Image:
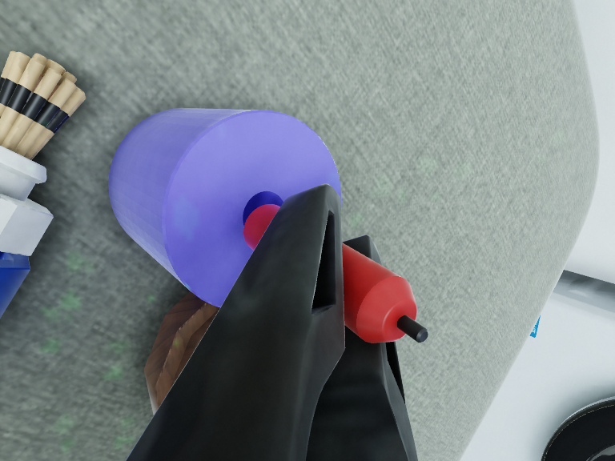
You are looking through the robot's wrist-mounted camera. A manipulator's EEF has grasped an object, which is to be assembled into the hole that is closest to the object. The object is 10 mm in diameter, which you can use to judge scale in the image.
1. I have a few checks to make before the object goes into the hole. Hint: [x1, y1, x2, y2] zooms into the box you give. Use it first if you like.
[170, 110, 420, 360]
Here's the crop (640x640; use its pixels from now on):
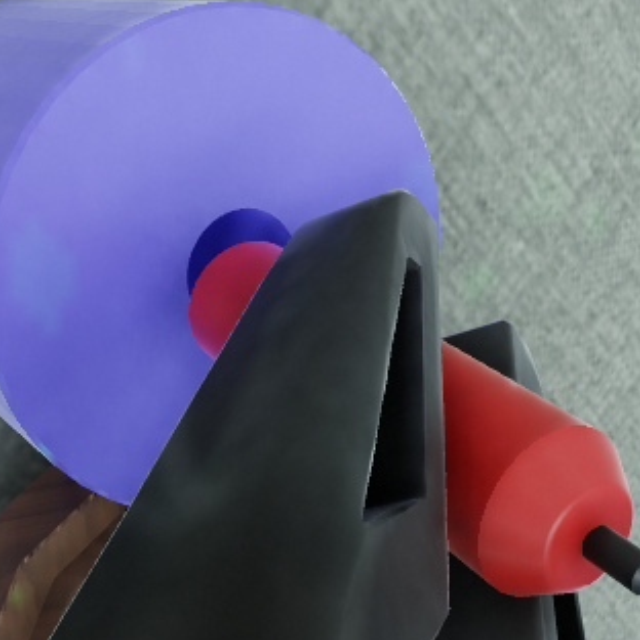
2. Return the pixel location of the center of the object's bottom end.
[246, 302]
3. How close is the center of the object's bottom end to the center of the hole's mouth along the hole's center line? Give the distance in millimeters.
8.7 mm
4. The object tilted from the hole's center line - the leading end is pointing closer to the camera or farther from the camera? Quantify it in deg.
0°
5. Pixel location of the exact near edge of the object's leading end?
[194, 280]
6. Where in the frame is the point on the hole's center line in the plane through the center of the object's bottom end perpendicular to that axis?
[298, 292]
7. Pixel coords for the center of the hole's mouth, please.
[243, 270]
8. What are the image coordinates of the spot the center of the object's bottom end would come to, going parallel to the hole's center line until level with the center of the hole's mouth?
[193, 278]
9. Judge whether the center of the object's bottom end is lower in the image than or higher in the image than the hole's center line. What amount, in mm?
2.3 mm lower
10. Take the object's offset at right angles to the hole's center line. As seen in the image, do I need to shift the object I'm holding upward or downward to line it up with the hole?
upward
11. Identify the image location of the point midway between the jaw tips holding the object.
[466, 288]
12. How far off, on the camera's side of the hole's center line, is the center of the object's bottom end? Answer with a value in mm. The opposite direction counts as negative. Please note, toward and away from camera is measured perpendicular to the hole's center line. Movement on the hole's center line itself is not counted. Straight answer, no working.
+4.2
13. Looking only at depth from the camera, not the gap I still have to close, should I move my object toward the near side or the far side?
Toward the far side.
